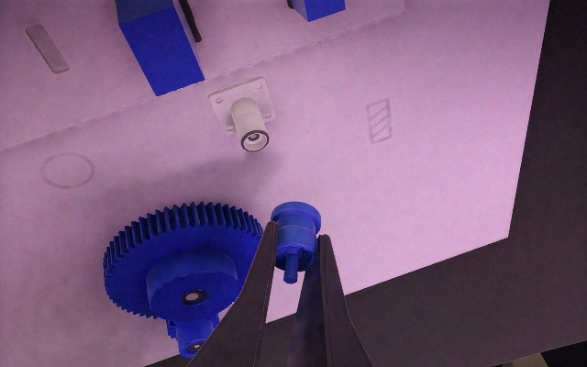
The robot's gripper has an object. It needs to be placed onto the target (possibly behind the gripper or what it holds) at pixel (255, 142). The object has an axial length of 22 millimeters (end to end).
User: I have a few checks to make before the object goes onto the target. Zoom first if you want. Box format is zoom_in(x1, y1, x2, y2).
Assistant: zoom_in(180, 80, 400, 300)
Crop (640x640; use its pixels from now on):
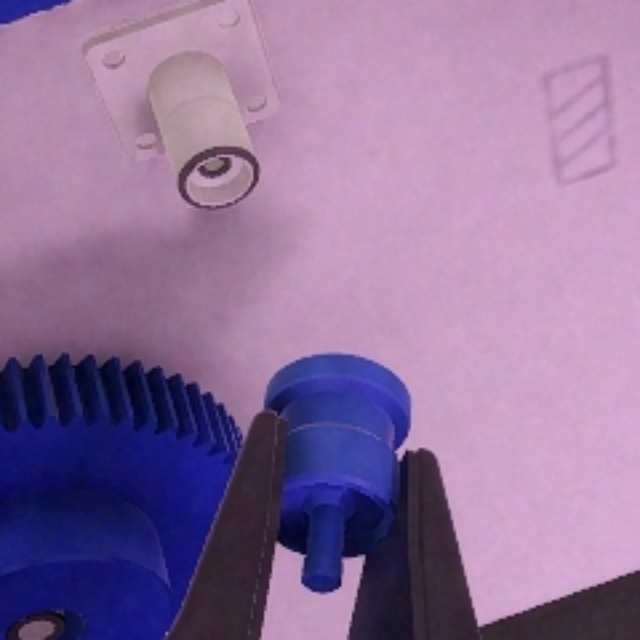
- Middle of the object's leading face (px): (338,398)
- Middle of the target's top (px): (220,181)
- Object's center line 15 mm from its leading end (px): (327,519)
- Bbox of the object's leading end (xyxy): [265, 349, 411, 444]
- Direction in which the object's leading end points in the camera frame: [0.07, -0.72, 0.69]
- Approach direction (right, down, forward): [-0.27, -0.73, 0.63]

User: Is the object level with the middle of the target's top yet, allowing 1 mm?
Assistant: No
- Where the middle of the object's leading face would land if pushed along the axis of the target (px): (294,274)
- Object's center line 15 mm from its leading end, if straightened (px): (381,519)

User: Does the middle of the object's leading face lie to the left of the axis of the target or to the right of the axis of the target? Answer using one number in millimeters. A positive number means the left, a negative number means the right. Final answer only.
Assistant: -4

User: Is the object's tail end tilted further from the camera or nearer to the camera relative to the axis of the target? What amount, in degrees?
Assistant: 7 degrees nearer

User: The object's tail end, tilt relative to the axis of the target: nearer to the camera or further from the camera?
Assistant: Nearer

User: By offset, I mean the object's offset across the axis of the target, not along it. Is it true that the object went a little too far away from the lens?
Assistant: Yes

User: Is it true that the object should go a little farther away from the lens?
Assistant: No

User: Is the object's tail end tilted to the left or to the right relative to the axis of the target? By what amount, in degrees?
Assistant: 19 degrees left

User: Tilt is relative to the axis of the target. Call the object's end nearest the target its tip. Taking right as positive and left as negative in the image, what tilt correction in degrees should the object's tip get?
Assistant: -19°
